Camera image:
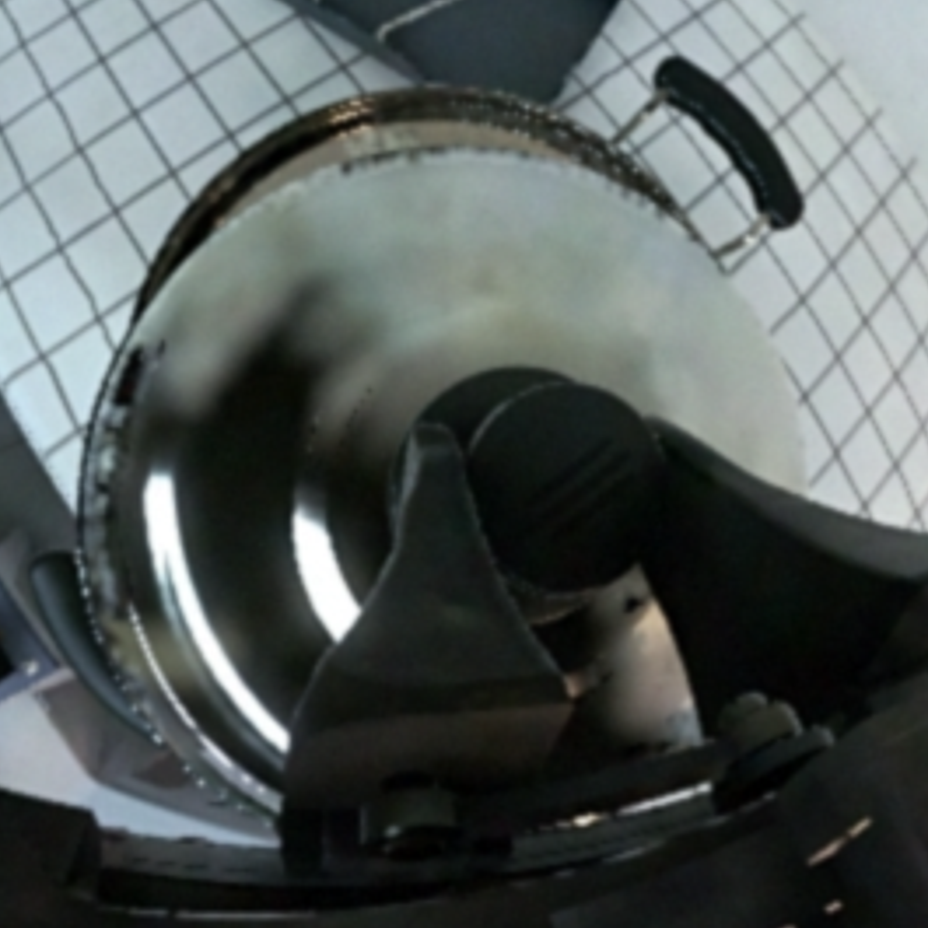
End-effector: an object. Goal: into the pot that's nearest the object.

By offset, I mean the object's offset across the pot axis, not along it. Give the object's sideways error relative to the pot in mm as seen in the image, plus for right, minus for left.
-2.4 mm
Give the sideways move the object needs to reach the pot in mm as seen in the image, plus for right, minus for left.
+2.4 mm
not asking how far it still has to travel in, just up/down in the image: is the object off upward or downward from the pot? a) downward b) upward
a
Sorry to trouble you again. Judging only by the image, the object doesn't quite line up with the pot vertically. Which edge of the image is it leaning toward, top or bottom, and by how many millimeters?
Bottom, 31.3 mm
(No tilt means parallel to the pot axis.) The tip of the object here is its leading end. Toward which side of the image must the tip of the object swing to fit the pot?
Right
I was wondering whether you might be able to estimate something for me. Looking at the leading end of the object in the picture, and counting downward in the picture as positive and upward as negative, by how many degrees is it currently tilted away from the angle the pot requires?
+8°
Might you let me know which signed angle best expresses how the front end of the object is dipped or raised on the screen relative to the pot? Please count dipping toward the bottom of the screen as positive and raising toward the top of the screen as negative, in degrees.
+8°
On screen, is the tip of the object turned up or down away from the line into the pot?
down
